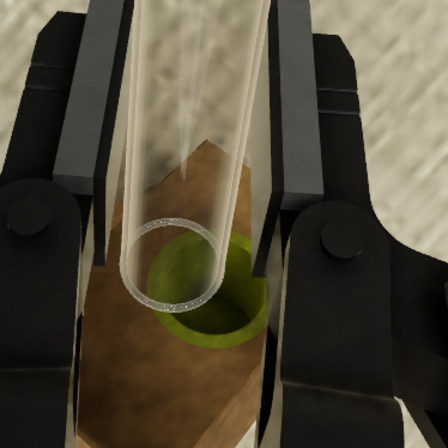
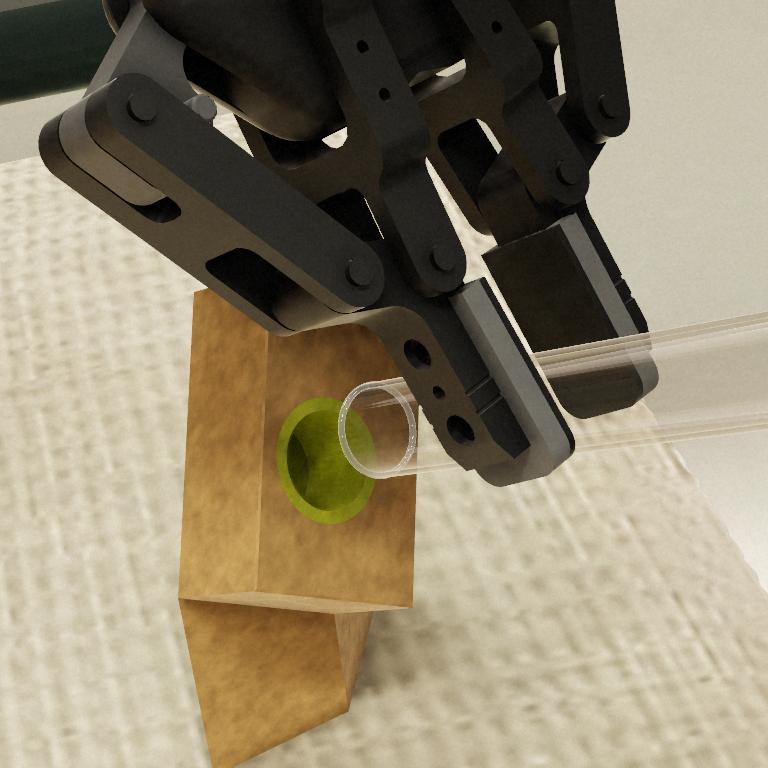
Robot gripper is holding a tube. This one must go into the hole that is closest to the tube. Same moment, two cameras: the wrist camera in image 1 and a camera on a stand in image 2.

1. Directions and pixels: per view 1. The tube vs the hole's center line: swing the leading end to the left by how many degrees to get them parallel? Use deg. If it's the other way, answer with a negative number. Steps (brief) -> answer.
Leading end at (172, 265)
50 mm back along its center line: (192, 84)
If it were straight, that would be at (186, 86)
The difference has a component of 5.8 px to the right
At about 6.25 px/mm, that's 5.8 / 6.25 = 0.9 mm
Its back end leans asin(0.9 / 50) = 1° that way, so its leading end points to the left
=> -1

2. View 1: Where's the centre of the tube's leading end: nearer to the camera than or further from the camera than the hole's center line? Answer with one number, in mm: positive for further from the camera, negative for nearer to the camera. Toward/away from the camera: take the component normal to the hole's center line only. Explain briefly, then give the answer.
View 1: leading end at (172, 265), hole at (213, 284)
View 2: leading end at (375, 430), hole at (327, 460)
Let g be the gap along the axis, d the offset away from view 1's camera, and s the offset to the right in view 1
s ≈ -8.5 mm
In view 1 it looks 2.5 mm out along the axis: 0.53 g + 0.85 d + 0.04 s = 2.5
In view 2 it looks -4.6 mm across the axis (down is positive): 0.94 d + 0.33 s = -4.6
Solving: g = 8.4 mm, d = -1.9 mm
=> -1.9

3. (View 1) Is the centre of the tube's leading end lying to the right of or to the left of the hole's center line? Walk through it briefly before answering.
Leading end at (172, 265), hole at (213, 284)
Gap along the axis ≈ 8.2 mm
Pushed straight in, it lands at (170, 288)
Its miss has a component of 42.5 px to the left
Scale that way ≈ 4.99 px/mm
Offset = 42.5 / 4.99 = 8.5 mm
=> left

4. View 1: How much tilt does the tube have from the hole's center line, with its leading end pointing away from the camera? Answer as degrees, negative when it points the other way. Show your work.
If it were straight, the tube would be seen about 33° from end-on
It's seen about 33° from end-on
Its back end leans 33 - 33 = 0°
=> 0
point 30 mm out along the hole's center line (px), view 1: (225, 191)
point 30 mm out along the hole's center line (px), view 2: (419, 445)
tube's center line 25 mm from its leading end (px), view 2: (453, 418)
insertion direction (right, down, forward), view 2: [-0.63, 0.13, 0.77]
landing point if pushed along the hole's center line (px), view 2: (351, 434)
